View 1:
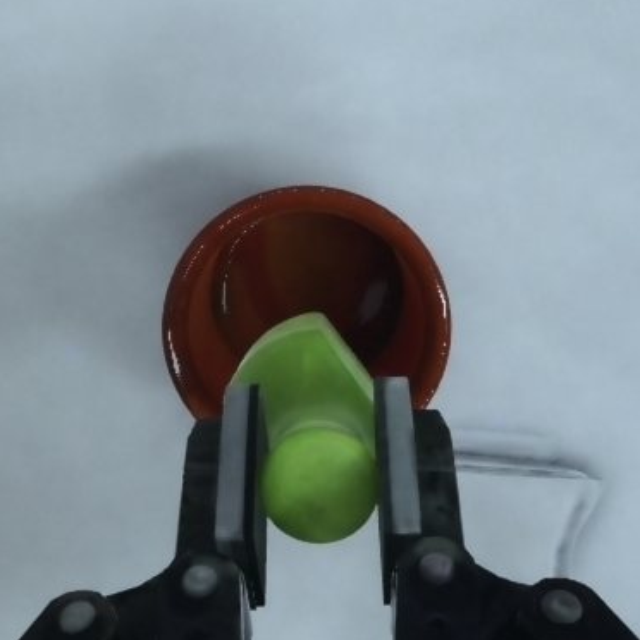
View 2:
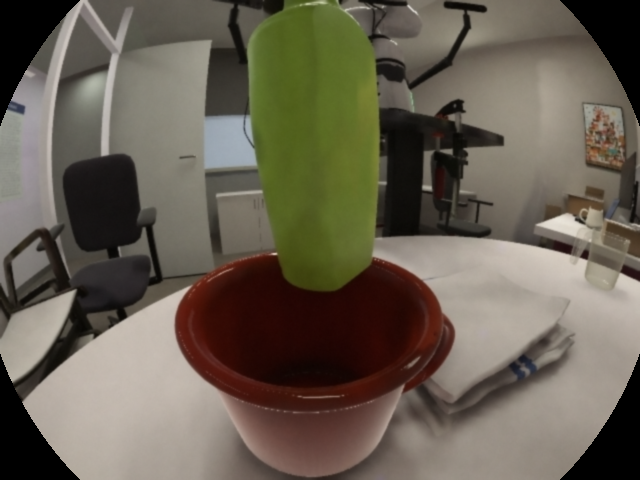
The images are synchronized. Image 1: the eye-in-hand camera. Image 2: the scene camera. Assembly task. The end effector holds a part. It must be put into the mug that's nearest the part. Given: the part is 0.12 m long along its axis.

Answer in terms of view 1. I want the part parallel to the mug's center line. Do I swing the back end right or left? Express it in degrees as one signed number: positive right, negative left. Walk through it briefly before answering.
Leading end at [317, 365]
50 mm back along its center line: [317, 399]
If it were straight, that would be at [319, 414]
The difference has a component of 2.3 px left
At about 3.96 px/mm, that's 2.3 / 3.96 = 0.6 mm
Its back end leans asin(0.6 / 50) = 1° that way, so its leading end points right
Final answer: 1

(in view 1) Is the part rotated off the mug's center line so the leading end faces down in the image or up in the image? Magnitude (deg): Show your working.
Leading end at [317, 365]
50 mm back along its center line: [317, 399]
If it were straight, that would be at [319, 414]
The difference has a component of 14.2 px up in the image
At about 3.79 px/mm, that's 14.2 / 3.79 = 3.7 mm
Its back end leans asin(3.7 / 50) = 4° that way, so its leading end points down in the image
Final answer: 4 degrees down

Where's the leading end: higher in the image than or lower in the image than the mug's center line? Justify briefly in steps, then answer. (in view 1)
Leading end at [317, 365], mug at [305, 334]
Gap along the axis ≈ 5.6 mm
Pushed straight in, it lands at [317, 361]
Its miss has a component of 26.4 px down in the image
Scale that way ≈ 3.1 px/mm
Offset = 26.4 / 3.1 = 8.5 mm
Final answer: lower

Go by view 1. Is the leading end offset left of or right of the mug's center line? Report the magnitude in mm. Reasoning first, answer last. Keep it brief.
Leading end at [317, 365], mug at [305, 334]
Gap along the axis ≈ 5.6 mm
Pushed straight in, it lands at [317, 361]
Its miss has a component of 12.2 px right
Scale that way ≈ 3.18 px/mm
Offset = 12.2 / 3.18 = 3.8 mm
Final answer: 3.8 mm right
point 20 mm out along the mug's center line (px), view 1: [305, 349]
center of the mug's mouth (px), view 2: [307, 290]
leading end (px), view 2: [329, 269]
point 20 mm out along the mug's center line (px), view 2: [307, 234]
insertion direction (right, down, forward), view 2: [0.00, 0.96, 0.29]
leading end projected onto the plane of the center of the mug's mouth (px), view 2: [328, 283]

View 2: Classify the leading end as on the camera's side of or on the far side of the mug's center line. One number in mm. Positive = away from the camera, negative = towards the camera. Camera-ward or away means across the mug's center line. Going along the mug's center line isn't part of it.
5.7
